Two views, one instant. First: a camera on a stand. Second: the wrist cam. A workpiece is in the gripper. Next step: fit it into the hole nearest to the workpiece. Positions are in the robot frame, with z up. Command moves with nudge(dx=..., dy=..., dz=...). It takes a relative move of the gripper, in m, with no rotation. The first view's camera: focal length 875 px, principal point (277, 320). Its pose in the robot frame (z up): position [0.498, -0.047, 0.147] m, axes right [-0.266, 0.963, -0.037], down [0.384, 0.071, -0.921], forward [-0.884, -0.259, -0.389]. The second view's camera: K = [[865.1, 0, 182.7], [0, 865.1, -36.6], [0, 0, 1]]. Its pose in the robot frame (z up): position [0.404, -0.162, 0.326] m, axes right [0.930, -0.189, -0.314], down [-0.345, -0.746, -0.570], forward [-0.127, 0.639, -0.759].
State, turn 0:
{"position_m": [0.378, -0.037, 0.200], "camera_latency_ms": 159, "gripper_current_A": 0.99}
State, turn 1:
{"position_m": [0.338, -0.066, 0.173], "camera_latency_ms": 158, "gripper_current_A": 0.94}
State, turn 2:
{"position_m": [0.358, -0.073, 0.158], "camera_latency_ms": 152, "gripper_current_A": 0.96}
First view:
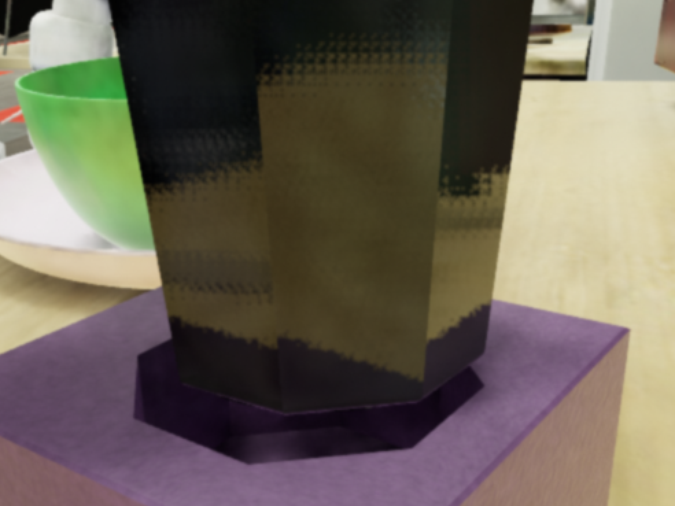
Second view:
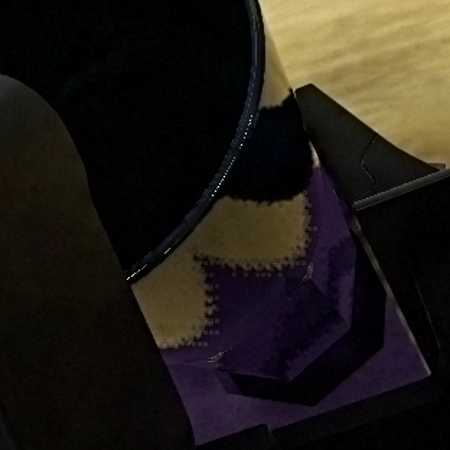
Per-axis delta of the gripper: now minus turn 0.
[-0.020, -0.036, -0.042]

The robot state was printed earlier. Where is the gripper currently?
[0.358, -0.073, 0.158]

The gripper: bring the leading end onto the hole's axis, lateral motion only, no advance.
nudge(dx=0.004, dy=-0.003, dz=0.000)

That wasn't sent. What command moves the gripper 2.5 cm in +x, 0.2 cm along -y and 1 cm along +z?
nudge(dx=0.025, dy=-0.002, dz=0.010)
